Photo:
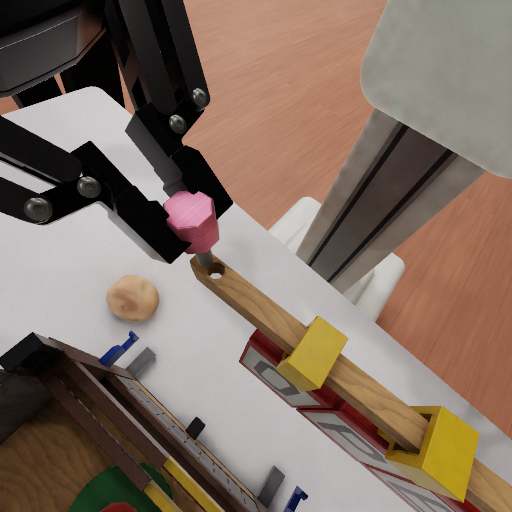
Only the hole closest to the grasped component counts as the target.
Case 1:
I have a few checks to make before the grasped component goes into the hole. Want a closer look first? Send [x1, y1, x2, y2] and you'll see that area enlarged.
[140, 200, 240, 300]
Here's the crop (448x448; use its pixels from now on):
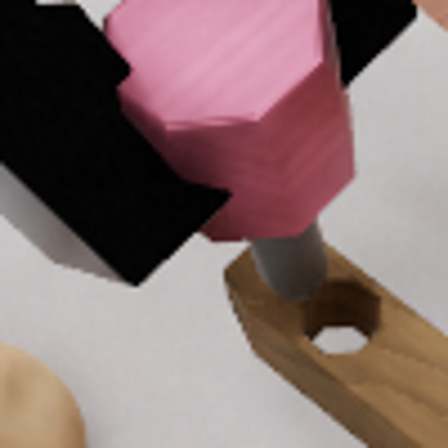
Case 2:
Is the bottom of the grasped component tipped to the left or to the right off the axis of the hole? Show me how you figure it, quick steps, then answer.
Bottom at (304, 289)
30 mm back along its center line: (219, 56)
If it were straight, that would be at (296, 55)
The difference has a component of 77.5 px to the left
At about 17.59 px/mm, that's 77.5 / 17.59 = 4.4 mm
Its top leans asin(4.4 / 30) = 8° that way, so its bottom points to the right
Answer: Right
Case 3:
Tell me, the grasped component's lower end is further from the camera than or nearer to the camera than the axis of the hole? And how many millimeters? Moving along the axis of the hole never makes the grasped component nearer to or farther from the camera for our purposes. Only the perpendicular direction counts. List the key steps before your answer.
Bottom at (304, 289), hole at (340, 316)
Gap along the axis ≈ 2.2 mm
Pushed straight in, it lands at (304, 302)
Its miss has a component of 14.9 px further from the camera
Scale that way ≈ 11.06 px/mm
Offset = 14.9 / 11.06 = 1.3 mm
Answer: 1.3 mm further
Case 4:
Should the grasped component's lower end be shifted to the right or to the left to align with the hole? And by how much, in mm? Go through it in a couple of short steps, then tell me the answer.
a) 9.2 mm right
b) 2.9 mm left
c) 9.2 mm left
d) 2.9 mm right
Bottom at (304, 289), hole at (340, 316)
Gap along the axis ≈ 2.2 mm
Pushed straight in, it lands at (304, 302)
Its miss has a component of 35.8 px to the left
Scale that way ≈ 12.47 px/mm
Offset = 35.8 / 12.47 = 2.9 mm
Answer: d
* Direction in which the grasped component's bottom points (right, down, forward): [0.01, 0.48, 0.88]
